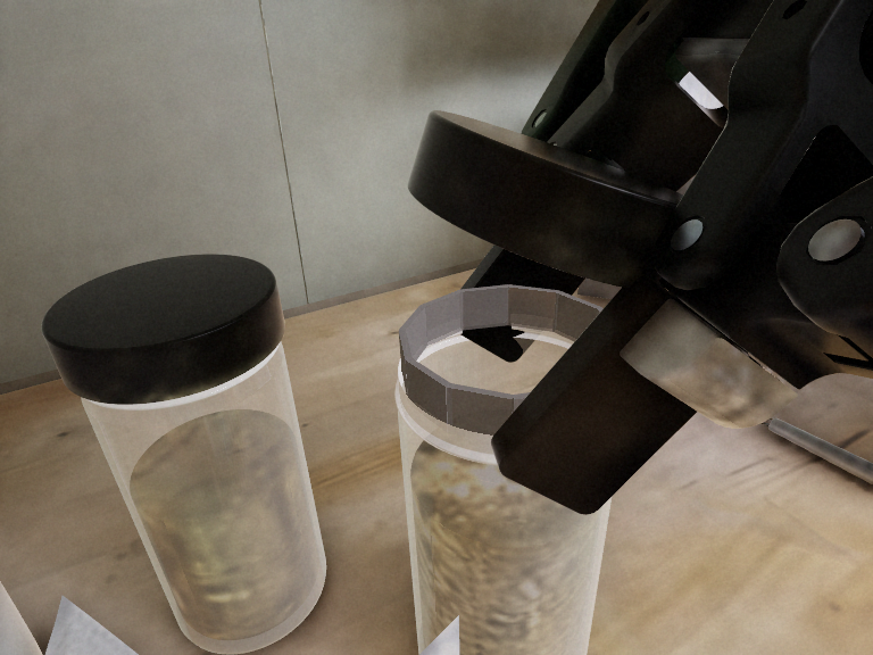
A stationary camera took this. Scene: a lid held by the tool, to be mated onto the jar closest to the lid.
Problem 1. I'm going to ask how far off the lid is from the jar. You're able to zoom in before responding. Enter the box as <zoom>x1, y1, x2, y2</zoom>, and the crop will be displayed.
<zoom>300, 30, 740, 470</zoom>
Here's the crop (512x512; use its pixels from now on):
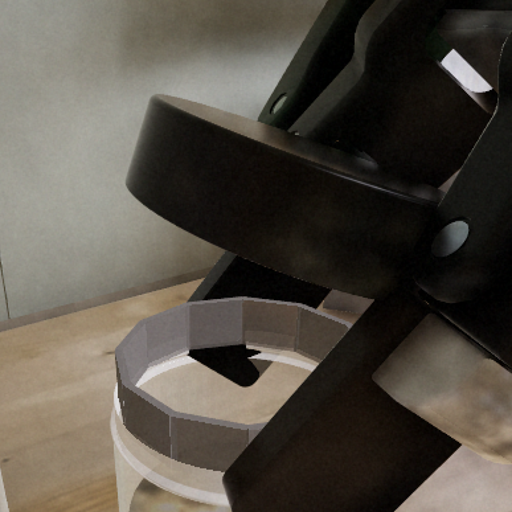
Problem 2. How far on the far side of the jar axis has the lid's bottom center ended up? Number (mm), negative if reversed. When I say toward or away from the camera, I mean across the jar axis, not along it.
2.2
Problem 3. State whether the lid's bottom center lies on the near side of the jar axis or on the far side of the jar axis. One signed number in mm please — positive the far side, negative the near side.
2.2
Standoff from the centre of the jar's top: 20.2 mm
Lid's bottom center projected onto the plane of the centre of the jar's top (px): x=272, y=345
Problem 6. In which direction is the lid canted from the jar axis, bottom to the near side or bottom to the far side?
Near side
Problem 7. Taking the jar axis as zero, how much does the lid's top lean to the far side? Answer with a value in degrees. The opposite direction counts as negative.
8
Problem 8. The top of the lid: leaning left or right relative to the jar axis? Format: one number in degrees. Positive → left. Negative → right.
-18
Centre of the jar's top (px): x=245, y=350
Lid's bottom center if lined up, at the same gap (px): x=249, y=236
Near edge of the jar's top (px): x=238, y=428
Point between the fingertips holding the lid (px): x=229, y=435
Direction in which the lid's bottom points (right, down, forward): [-0.30, 0.87, 0.40]
